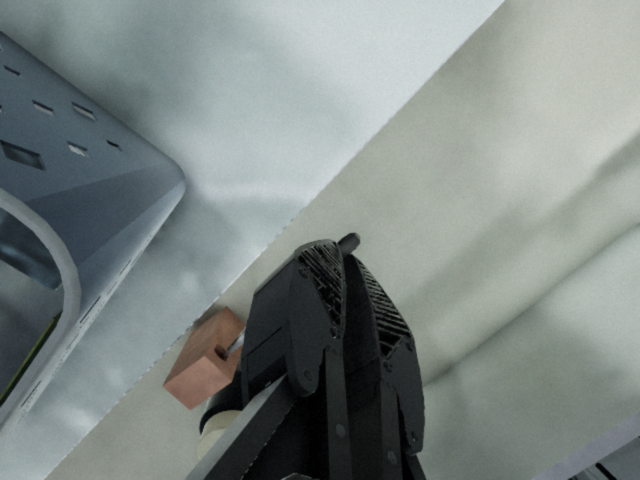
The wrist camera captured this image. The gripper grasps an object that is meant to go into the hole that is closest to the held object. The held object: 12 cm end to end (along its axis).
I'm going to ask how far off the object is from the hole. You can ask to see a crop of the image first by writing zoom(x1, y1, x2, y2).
zoom(190, 300, 290, 400)
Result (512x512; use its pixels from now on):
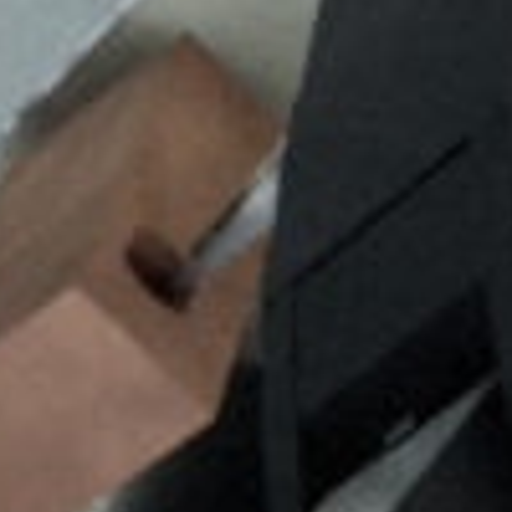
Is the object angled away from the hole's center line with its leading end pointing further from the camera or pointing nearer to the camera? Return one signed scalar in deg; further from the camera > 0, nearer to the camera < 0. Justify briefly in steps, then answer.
If it were straight, the object would be seen about 57° from end-on
It's seen about 44° from end-on
Its back end leans 57 - 44 = 13° nearer to the camera, so its leading end points further from the camera
Answer: +13
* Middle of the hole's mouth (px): (161, 269)
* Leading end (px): (183, 270)
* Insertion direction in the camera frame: [-0.78, 0.58, 0.22]
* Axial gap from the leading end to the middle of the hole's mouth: 2.5 mm
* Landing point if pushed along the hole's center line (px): (168, 281)
